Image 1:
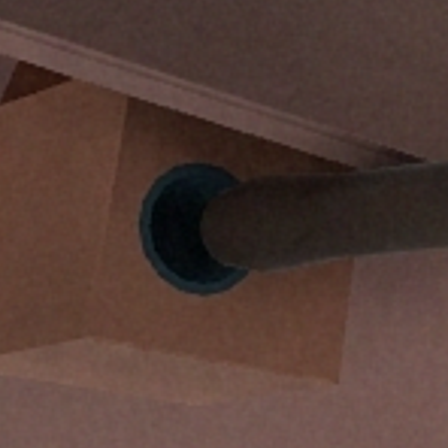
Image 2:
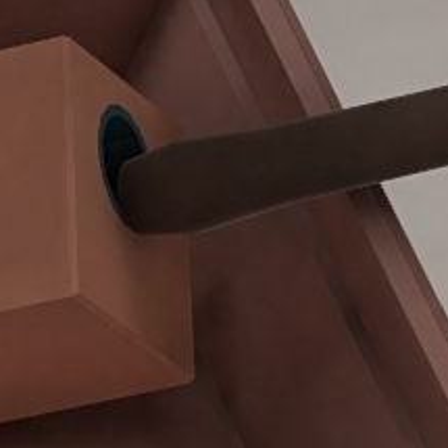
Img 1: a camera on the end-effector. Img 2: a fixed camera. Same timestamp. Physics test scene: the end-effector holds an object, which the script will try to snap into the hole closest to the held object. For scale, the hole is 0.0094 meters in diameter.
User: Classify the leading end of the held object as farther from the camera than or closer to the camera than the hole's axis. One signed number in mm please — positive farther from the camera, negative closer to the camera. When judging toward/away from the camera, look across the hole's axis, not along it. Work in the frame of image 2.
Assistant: -1

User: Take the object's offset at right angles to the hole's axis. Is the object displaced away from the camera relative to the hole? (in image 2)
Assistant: No

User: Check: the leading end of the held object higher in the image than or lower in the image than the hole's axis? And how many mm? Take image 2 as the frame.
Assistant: 3 mm lower

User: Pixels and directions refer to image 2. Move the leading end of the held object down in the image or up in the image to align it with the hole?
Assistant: Up

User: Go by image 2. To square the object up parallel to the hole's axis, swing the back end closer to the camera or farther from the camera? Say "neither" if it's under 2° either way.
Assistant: Farther

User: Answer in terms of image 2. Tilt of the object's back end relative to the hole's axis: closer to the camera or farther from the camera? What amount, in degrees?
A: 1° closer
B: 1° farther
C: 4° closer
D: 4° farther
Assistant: C

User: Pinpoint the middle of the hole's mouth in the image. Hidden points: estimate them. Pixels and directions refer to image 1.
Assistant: [202, 228]

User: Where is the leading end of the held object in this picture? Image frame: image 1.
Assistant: [236, 227]

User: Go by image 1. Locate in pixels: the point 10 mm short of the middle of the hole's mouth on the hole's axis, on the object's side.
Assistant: [271, 211]

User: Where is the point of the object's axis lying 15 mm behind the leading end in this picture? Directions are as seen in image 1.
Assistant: [343, 215]

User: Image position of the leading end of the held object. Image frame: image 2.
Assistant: [136, 198]

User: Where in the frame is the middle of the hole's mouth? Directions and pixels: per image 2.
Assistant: [126, 168]

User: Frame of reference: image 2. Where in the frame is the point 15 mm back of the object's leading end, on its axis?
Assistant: [287, 163]

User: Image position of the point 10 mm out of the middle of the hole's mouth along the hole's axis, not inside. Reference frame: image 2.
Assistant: [230, 145]

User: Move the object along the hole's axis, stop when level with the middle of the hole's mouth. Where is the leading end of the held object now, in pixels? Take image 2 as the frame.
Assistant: [130, 200]

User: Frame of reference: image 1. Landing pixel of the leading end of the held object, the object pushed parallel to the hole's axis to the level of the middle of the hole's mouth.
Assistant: [232, 228]
